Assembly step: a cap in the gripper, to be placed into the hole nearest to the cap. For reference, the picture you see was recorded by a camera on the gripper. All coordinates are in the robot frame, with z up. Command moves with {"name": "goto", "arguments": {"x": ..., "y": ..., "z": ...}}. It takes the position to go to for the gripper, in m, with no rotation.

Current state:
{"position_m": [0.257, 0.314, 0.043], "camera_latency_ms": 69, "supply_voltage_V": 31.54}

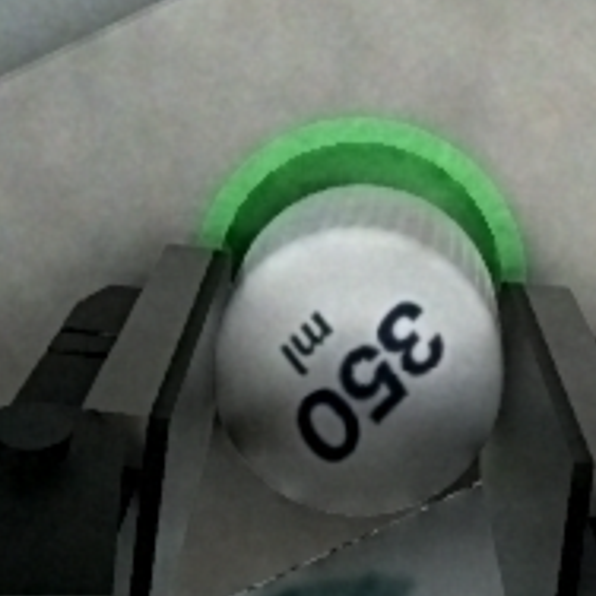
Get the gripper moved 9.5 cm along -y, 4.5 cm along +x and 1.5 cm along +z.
{"name": "goto", "arguments": {"x": 0.302, "y": 0.219, "z": 0.058}}
